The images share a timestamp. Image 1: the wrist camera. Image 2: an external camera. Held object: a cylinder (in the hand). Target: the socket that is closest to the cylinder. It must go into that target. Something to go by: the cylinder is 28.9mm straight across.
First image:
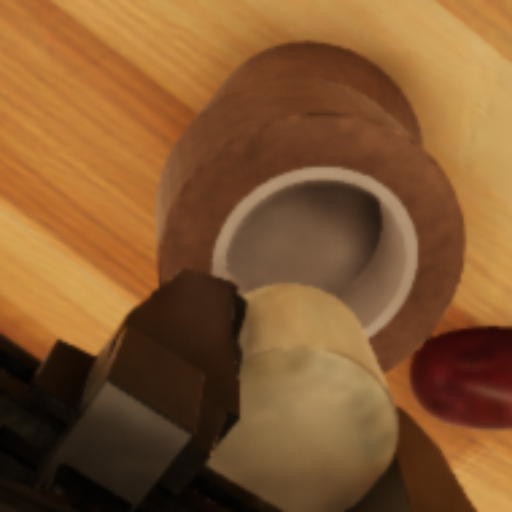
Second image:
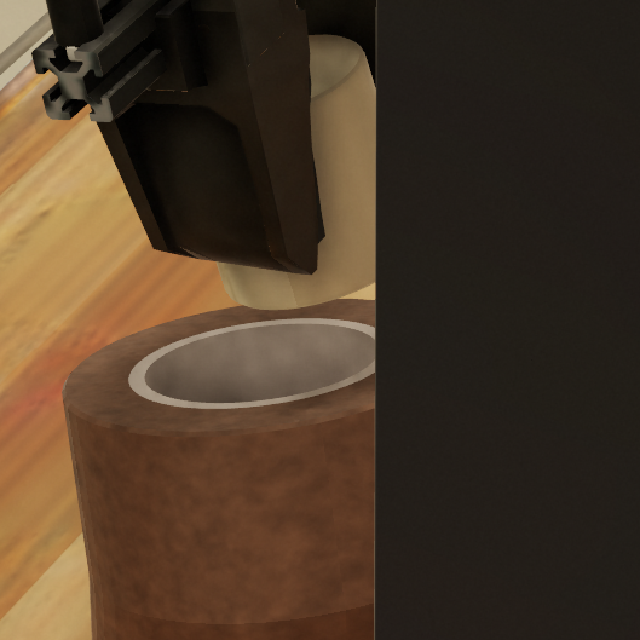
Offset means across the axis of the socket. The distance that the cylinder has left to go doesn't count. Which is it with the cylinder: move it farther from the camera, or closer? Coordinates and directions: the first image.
Move it closer to the camera, 7 mm.
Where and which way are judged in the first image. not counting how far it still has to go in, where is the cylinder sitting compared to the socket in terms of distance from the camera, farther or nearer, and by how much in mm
farther, 7 mm
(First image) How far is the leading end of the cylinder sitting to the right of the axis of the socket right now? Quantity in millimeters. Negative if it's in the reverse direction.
-11
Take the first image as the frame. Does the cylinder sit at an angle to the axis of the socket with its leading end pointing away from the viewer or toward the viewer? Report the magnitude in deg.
away, 11°
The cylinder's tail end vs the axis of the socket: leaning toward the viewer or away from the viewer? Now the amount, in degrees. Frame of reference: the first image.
toward, 11°
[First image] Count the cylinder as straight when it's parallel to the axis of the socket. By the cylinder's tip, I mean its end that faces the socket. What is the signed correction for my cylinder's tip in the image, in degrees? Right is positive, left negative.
-2°
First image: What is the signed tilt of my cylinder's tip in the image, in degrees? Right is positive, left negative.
2°
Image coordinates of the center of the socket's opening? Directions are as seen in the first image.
(317, 266)
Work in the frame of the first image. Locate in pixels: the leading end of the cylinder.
(286, 361)
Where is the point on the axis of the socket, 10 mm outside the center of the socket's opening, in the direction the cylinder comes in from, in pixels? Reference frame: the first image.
(327, 290)
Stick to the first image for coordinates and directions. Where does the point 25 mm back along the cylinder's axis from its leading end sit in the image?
(296, 425)
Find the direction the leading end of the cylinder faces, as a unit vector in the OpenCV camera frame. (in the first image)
[-0.07, -0.15, 0.99]
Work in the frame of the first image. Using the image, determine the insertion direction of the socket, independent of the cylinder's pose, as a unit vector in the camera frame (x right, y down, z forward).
[-0.17, -0.31, 0.94]
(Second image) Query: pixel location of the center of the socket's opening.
(261, 362)
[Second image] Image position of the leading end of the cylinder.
(322, 263)
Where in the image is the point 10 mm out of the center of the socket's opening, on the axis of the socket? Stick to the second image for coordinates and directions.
(252, 297)
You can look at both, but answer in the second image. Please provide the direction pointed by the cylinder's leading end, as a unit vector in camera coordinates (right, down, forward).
[0.28, 0.86, 0.42]
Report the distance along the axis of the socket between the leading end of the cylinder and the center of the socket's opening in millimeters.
16 mm
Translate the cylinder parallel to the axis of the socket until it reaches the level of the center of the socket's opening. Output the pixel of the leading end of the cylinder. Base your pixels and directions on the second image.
(336, 369)
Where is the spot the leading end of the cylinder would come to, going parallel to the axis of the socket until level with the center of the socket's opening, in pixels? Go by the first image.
(272, 317)
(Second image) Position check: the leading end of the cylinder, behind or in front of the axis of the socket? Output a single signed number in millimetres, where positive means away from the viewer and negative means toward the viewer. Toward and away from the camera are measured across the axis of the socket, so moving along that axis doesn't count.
-8
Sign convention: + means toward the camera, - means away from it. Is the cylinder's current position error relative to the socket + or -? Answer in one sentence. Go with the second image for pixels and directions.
The error is +.
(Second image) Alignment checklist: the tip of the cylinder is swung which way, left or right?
right
